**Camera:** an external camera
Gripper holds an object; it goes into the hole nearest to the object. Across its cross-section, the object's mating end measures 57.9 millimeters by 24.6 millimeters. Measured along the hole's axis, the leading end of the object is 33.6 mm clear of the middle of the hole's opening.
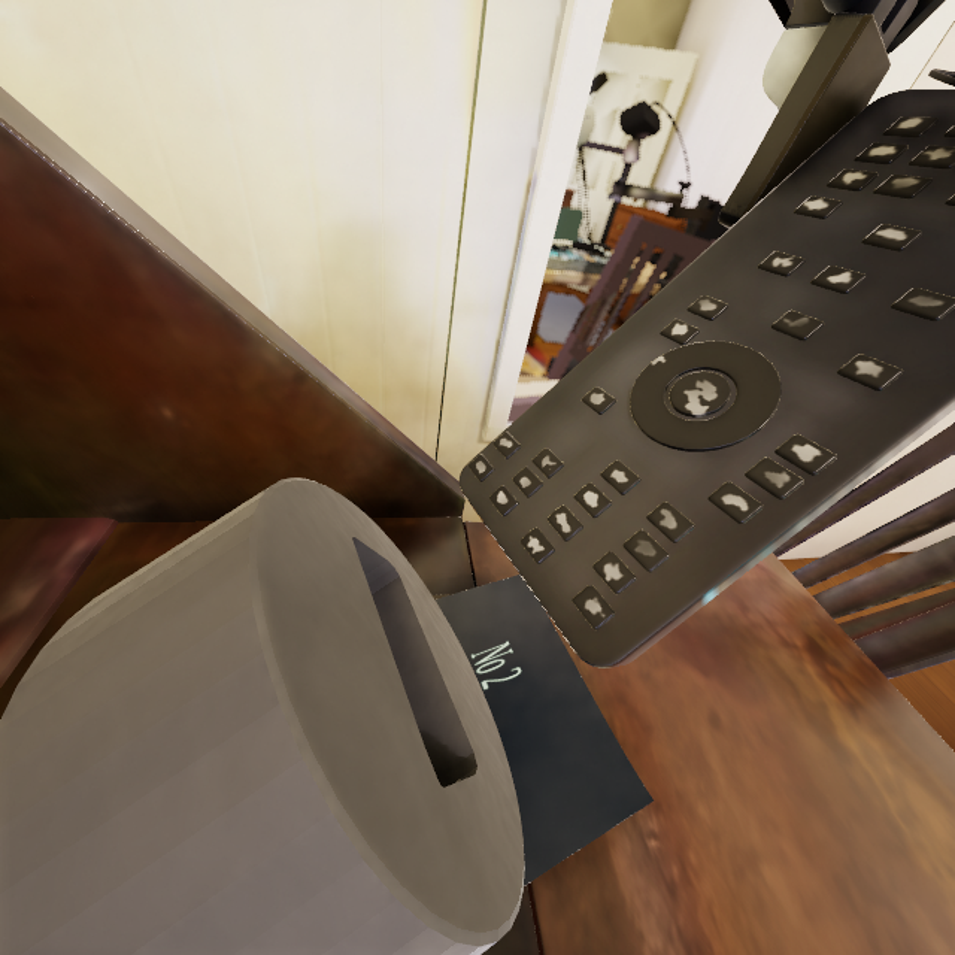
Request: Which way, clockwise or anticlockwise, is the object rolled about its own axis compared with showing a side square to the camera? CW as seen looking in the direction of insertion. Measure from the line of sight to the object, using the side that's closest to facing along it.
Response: clockwise

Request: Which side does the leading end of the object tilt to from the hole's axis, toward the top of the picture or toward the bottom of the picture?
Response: down

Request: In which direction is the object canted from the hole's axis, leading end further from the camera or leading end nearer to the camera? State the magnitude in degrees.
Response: 11 deg further

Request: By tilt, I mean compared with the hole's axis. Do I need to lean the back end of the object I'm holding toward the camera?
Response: No.

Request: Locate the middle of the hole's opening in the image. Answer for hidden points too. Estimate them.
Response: (410, 642)

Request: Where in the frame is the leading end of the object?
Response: (524, 567)

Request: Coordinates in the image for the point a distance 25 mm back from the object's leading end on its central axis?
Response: (601, 502)

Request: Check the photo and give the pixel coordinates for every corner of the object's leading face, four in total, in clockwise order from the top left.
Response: (453, 481), (488, 508), (607, 668), (586, 672)

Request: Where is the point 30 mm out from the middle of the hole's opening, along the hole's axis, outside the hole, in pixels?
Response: (511, 573)

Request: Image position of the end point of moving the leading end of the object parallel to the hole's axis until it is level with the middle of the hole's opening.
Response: (411, 645)

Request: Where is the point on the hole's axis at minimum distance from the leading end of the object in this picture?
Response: (522, 565)
